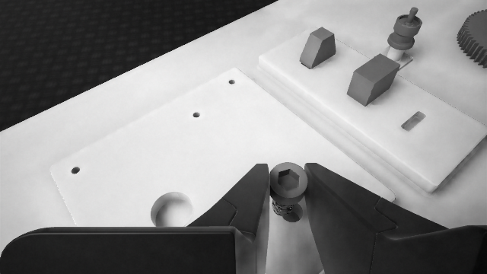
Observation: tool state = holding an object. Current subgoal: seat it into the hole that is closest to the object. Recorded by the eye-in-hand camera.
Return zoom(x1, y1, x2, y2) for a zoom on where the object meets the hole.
zoom(230, 140, 330, 240)
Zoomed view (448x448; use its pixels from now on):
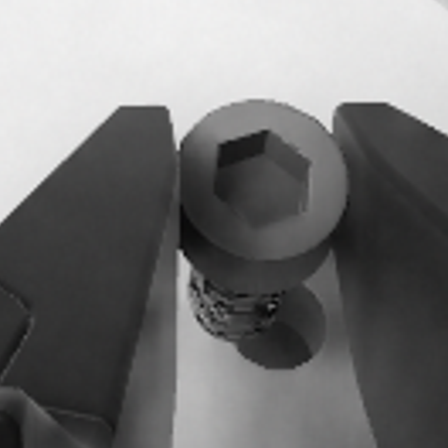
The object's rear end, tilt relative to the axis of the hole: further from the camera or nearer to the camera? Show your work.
If it were straight, the object would be seen about 26° from end-on
It's seen about 18° from end-on
Its rear end leans 26 - 18 = 8° nearer to the camera, so its leading end points further from the camera
Final answer: nearer
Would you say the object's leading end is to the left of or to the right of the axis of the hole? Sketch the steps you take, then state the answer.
Leading end at [233, 296], hole at [276, 320]
Gap along the axis ≈ 1.9 mm
Pushed straight in, it lands at [231, 305]
Its miss has a component of 47.1 px to the left
Scale that way ≈ 11.11 px/mm
Offset = 47.1 / 11.11 = 4.2 mm
Final answer: left
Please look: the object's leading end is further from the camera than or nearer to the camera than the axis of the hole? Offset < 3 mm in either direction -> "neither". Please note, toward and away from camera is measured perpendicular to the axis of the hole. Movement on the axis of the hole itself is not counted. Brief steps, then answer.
Leading end at [233, 296], hole at [276, 320]
Gap along the axis ≈ 1.9 mm
Pushed straight in, it lands at [231, 305]
Its miss has a component of 4.8 px further from the camera
Scale that way ≈ 10.15 px/mm
Offset = 4.8 / 10.15 = 0.5 mm
Final answer: neither
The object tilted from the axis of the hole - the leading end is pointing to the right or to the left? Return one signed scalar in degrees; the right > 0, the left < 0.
-2
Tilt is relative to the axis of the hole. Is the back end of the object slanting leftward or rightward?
It slants rightward.
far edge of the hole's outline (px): [284, 276]
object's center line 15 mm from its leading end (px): [247, 238]
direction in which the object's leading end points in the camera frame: [0.03, 0.51, 0.86]
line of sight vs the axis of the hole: 25 degrees
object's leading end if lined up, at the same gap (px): [278, 312]
